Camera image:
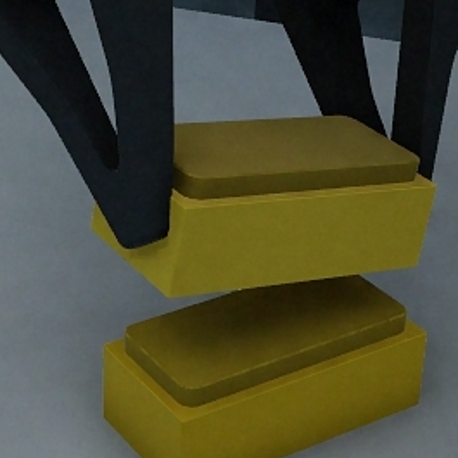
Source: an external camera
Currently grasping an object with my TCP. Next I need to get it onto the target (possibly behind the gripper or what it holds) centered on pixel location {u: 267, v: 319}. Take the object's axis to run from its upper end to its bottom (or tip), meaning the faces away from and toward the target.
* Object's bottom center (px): (256, 248)
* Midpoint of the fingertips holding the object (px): (281, 231)
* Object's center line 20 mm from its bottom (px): (274, 160)
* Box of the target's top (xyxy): [116, 257, 415, 392]
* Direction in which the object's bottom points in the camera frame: [-0.16, 0.93, 0.34]
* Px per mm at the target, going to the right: 4.7
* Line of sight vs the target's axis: 58°
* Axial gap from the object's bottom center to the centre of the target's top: 16.3 mm
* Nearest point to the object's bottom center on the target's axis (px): (271, 253)
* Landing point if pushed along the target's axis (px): (252, 313)
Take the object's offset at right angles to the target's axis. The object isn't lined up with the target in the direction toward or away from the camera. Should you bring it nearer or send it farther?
Nearer
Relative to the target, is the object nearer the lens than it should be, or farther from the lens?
Farther
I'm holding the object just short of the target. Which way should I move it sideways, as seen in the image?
Right.
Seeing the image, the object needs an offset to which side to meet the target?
The right
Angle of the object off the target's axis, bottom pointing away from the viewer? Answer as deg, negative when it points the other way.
-6
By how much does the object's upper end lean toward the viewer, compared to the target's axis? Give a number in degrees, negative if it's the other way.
-6
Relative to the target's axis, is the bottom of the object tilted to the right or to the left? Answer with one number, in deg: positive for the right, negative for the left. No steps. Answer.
-8
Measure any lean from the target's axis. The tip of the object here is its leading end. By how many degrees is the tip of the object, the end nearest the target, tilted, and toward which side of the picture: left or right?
8° to the left
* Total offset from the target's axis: 3.7 mm
